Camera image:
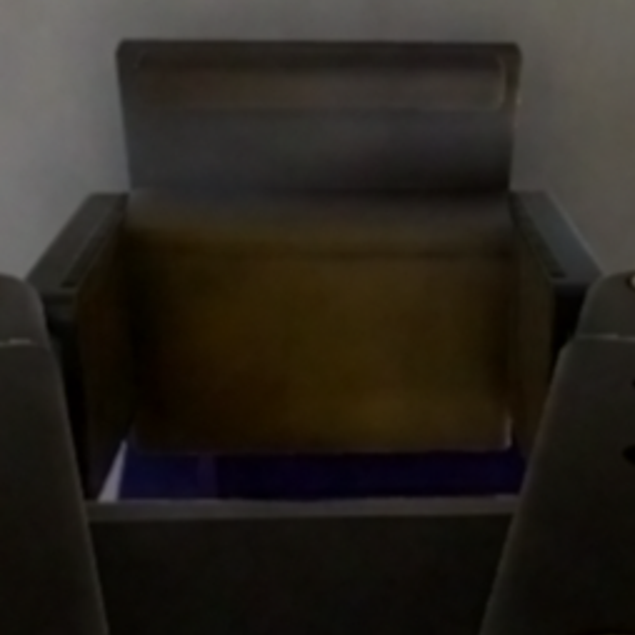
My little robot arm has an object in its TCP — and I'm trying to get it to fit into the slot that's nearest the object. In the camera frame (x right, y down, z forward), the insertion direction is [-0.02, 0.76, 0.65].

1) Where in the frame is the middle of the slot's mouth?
(380, 433)

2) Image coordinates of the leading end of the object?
(321, 404)

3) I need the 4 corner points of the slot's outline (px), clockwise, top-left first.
(206, 380), (544, 373), (572, 491), (195, 500)

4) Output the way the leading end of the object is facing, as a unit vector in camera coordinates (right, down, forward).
[-0.03, 0.81, 0.58]

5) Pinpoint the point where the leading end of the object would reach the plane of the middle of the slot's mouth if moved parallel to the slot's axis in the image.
(322, 423)

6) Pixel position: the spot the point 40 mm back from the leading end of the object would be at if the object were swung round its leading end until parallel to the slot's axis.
(317, 113)

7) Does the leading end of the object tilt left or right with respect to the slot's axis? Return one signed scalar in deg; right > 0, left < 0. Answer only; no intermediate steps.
-1

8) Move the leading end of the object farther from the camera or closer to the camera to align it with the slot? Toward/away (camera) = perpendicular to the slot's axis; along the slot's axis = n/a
Closer

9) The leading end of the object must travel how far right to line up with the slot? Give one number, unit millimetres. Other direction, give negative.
7.2

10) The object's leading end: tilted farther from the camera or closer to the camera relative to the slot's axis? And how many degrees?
Closer, 5°

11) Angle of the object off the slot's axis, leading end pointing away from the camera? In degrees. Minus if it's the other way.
-5

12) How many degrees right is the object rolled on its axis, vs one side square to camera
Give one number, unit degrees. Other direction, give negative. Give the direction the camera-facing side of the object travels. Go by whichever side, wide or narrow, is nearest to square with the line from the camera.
1

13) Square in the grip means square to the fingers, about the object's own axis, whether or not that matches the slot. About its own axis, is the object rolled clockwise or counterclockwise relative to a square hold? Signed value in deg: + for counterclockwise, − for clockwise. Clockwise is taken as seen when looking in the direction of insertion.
1
